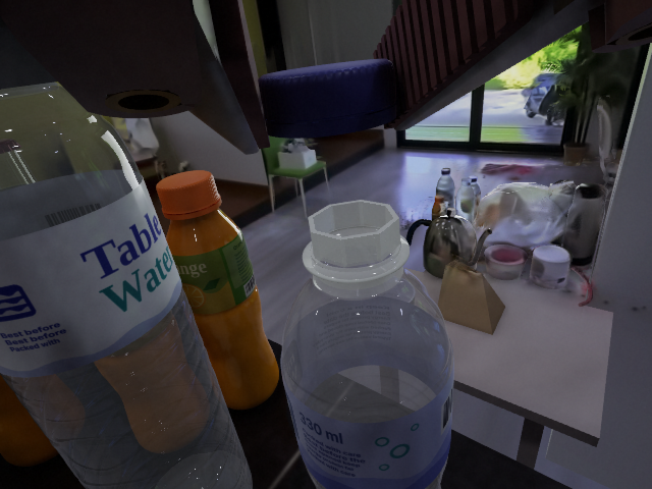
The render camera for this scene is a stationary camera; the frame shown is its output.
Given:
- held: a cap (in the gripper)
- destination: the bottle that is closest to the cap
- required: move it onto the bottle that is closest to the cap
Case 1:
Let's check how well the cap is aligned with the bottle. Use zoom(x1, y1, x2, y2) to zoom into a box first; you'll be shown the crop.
zoom(160, 10, 440, 290)
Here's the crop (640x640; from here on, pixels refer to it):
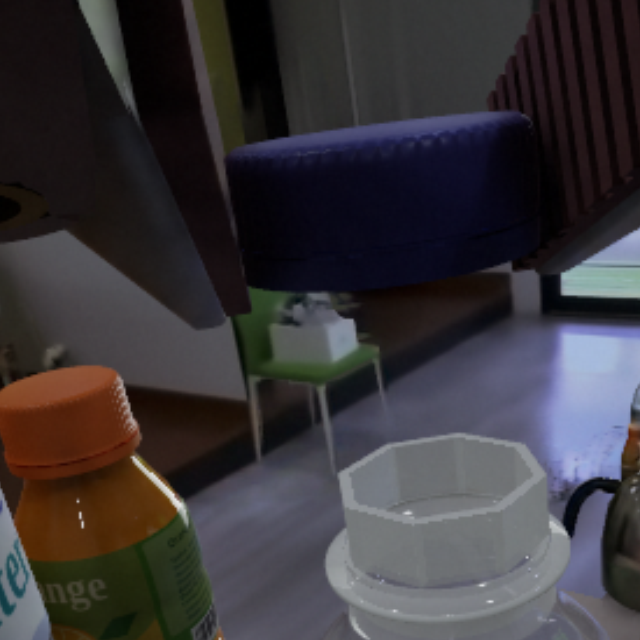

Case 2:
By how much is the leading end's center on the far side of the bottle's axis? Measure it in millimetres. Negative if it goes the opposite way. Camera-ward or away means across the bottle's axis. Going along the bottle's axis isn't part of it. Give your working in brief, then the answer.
Leading end at (388, 255), bottle at (438, 474)
Gap along the axis ≈ 26.9 mm
Pushed straight on, it lands at (414, 487)
Its miss has a component of 11.1 px toward the camera
Scale that way ≈ 3.49 px/mm
Offset = 11.1 / 3.49 = 3.2 mm
=> -3.2

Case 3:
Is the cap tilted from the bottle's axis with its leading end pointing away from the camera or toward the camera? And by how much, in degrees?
Toward, 1°

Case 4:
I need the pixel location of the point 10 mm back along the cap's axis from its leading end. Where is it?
(377, 151)

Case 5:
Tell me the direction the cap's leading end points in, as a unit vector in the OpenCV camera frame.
[0.12, 0.88, 0.46]

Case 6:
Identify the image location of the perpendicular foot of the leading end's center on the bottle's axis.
(416, 246)
